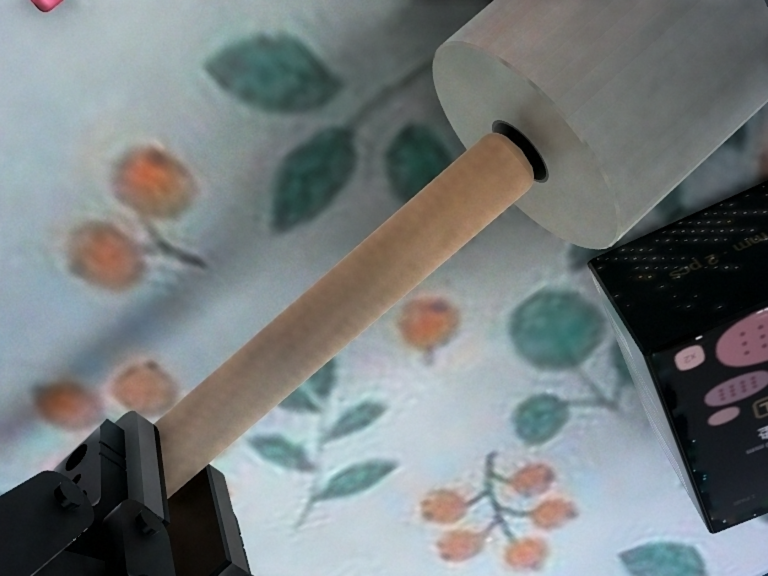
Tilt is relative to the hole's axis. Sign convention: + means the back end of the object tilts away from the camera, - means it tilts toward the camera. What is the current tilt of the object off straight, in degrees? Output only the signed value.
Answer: +15
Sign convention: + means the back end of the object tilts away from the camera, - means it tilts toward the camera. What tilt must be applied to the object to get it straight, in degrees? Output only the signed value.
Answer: -15
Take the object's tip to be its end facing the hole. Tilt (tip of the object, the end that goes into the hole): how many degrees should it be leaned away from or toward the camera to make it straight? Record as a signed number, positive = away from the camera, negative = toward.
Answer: 15°
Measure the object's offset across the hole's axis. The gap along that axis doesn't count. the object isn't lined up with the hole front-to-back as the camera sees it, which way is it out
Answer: forward, toward the camera
